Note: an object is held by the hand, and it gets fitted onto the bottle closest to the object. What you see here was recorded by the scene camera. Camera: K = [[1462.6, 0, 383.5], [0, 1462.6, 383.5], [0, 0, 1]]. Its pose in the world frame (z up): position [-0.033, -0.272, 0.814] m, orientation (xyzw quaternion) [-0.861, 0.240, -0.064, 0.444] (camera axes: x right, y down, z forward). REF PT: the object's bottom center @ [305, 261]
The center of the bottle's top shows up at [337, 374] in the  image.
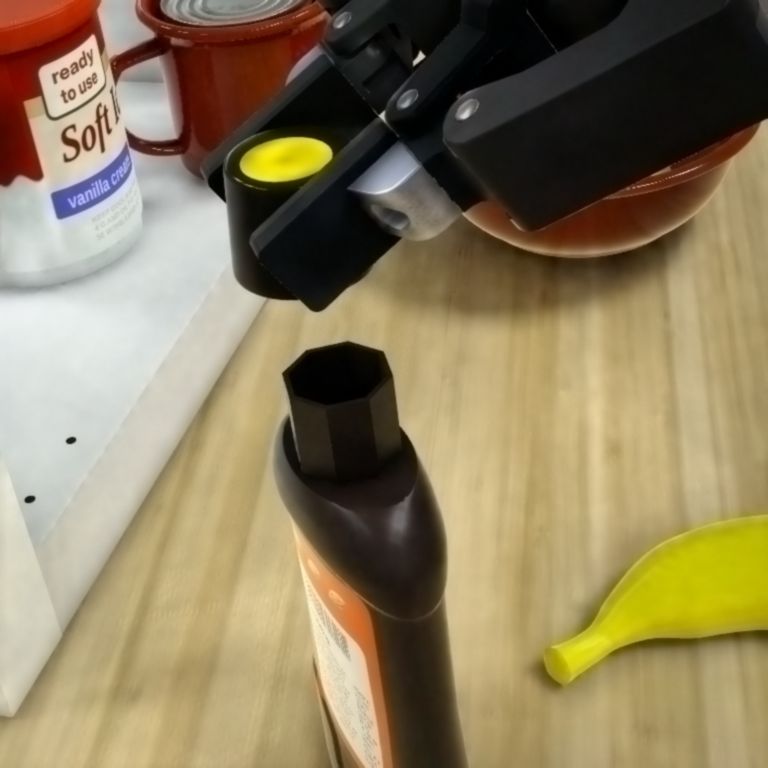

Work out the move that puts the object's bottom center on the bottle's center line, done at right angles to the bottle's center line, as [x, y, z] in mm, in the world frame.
[3.2, -0.5, 0.0]

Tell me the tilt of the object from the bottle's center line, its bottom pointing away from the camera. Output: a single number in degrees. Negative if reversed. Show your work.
Bottom at [305, 261]
20 mm back along its center line: [293, 180]
If it were straight, that would be at [292, 181]
The difference has a component of 0.5 px further from the camera
At about 2.27 px/mm, that's 0.5 / 2.27 = 0.2 mm
Its rear end leans asin(0.2 / 20) = 1° that way, so its bottom points nearer to the camera
Final answer: -1

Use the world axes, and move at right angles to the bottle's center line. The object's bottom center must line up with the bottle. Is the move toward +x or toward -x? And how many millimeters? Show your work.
Move to the right ≈ 3.1 mm, along [0.93, -0.36, 0.00]
Move further from the camera ≈ 0.6 mm, along [0.36, 0.93, 0.00]
x: 3.1 × 0.93 + 0.6 × 0.36 = 3.1 mm
Final answer: +x, 3.1 mm

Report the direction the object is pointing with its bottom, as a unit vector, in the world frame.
[-0.01, -0.01, -1.00]

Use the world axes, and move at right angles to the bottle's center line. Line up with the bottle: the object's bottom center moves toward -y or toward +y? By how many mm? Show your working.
Move to the right ≈ 3.1 mm, along [0.93, -0.36, 0.00]
Move further from the camera ≈ 0.6 mm, along [0.36, 0.93, 0.00]
y: 3.1 × -0.36 + 0.6 × 0.93 = -0.6 mm
Final answer: -y, 0.6 mm

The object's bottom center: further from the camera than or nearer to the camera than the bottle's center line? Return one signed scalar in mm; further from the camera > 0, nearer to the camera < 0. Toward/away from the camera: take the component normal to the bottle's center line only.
-0.6

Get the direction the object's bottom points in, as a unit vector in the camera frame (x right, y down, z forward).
[0.10, 0.80, 0.59]

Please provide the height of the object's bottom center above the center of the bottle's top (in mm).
32.1 mm

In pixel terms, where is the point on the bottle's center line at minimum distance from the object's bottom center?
[319, 257]

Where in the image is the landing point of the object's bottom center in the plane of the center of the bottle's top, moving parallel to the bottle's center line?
[324, 378]
